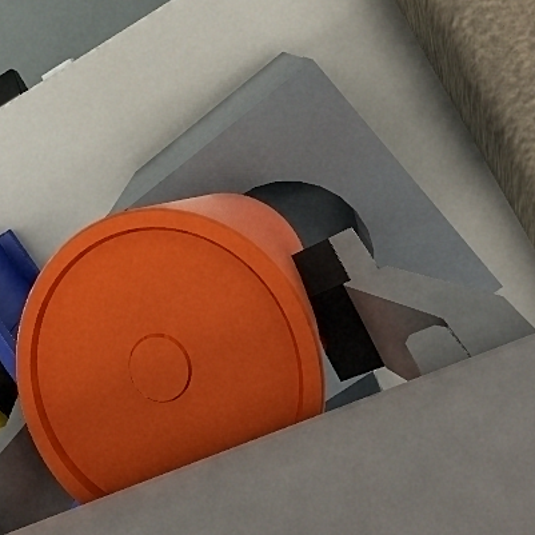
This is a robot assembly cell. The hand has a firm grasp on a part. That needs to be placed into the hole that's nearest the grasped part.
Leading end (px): [227, 272]
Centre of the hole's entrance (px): [288, 260]
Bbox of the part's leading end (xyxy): [151, 192, 308, 354]
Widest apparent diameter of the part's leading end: 165 px
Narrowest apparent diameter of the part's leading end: 153 px
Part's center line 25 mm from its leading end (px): [215, 288]
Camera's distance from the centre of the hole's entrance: 18.2 cm
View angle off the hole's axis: 25°
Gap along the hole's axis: 9.7 mm
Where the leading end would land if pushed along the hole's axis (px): [227, 258]
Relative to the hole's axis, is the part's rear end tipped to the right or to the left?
Left
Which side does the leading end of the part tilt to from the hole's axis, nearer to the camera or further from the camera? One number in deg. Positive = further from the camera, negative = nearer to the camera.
16
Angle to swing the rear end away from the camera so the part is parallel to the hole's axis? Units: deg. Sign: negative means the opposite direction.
16
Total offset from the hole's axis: 19.7 mm
